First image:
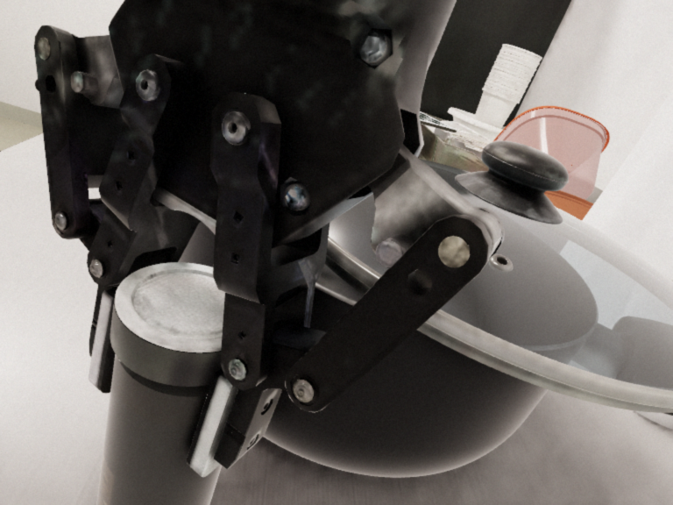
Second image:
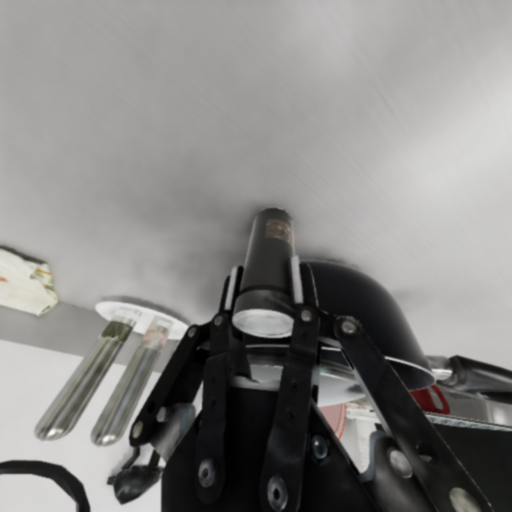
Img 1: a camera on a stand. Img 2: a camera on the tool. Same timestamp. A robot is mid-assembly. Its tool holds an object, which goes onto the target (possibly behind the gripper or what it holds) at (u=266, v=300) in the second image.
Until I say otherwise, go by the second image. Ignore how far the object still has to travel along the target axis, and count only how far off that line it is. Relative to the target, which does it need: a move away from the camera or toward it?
away
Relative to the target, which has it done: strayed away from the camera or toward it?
toward
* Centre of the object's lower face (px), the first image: (186, 334)
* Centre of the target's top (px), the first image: (189, 346)
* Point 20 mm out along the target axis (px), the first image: (201, 294)
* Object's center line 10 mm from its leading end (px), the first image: (192, 308)
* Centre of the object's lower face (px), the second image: (266, 306)
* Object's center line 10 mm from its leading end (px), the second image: (264, 321)
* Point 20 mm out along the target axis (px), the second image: (264, 330)
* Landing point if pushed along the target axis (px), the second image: (266, 299)
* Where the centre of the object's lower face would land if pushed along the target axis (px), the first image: (183, 347)
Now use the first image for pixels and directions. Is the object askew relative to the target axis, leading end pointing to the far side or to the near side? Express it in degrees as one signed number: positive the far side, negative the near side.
0
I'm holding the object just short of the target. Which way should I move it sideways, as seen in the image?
Right.
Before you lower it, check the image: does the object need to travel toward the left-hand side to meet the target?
No
